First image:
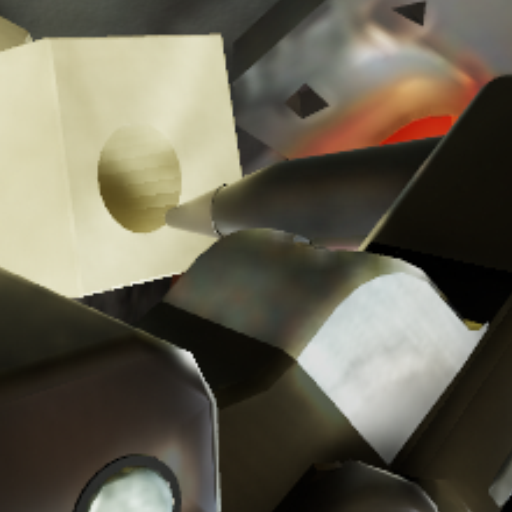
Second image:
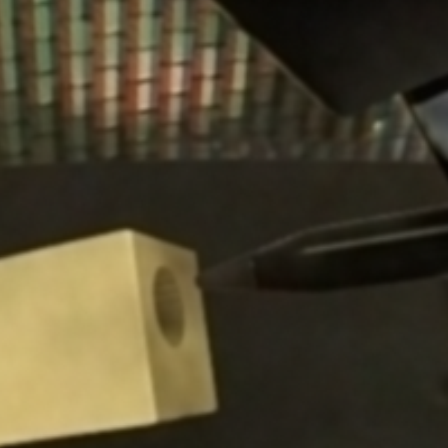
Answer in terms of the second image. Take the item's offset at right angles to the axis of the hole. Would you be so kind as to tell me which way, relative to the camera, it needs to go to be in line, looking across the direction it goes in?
Away from the camera
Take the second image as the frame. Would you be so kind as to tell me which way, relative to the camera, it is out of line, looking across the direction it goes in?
Toward the camera
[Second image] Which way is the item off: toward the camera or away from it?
Toward the camera, 5.0 mm.
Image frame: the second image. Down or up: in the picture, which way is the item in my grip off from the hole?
up
